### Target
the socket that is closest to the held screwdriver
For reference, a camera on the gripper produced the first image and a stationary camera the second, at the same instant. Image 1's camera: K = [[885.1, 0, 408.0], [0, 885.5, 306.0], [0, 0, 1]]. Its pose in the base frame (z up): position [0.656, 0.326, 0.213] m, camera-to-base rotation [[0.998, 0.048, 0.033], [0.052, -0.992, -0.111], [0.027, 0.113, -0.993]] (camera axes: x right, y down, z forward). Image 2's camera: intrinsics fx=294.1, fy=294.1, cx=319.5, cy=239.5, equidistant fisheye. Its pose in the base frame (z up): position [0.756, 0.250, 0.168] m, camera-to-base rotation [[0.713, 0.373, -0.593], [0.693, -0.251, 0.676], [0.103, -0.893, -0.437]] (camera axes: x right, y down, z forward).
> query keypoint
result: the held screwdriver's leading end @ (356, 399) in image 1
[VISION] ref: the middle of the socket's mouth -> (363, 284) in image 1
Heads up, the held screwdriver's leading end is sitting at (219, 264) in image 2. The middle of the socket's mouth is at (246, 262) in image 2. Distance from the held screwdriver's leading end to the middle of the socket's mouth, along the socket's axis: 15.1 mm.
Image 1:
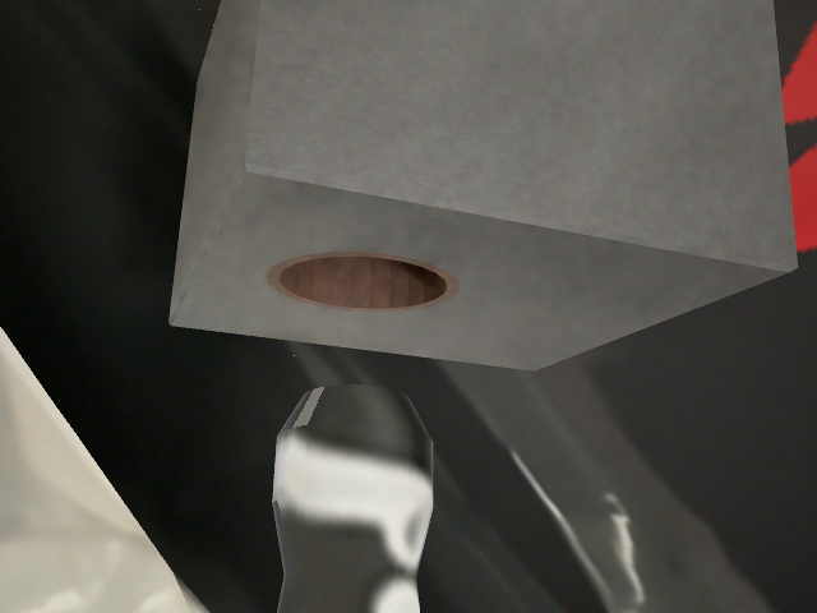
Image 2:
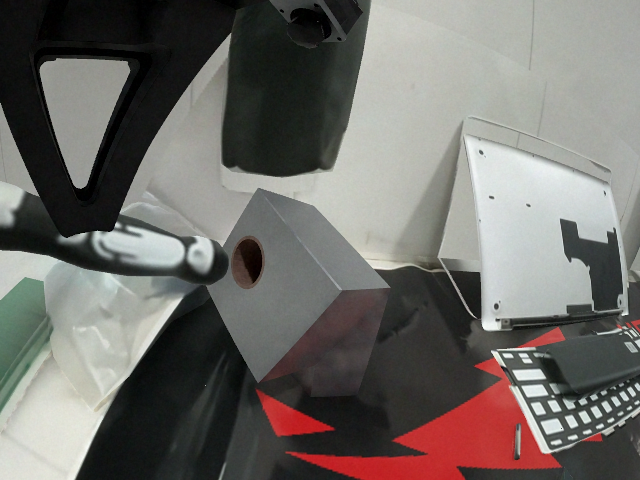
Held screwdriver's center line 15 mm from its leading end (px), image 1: (352, 516)
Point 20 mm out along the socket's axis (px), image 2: (211, 259)
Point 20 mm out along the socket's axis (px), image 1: (355, 435)
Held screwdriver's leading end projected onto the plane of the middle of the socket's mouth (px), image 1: (362, 289)
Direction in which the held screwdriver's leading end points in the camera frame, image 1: [0.01, -0.93, 0.37]

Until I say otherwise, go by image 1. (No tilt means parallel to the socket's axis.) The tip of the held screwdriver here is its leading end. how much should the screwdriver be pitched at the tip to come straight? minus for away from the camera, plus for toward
+6°

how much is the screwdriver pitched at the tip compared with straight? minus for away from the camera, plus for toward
-6°

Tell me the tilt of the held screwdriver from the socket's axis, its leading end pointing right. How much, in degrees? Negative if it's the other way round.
-1

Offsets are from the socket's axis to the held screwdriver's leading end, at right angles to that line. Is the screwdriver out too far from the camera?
Yes

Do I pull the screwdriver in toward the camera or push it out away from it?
Pull it in toward the camera, 2.2 mm.
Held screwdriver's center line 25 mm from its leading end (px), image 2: (170, 255)
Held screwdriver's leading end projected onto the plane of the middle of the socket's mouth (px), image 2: (245, 266)
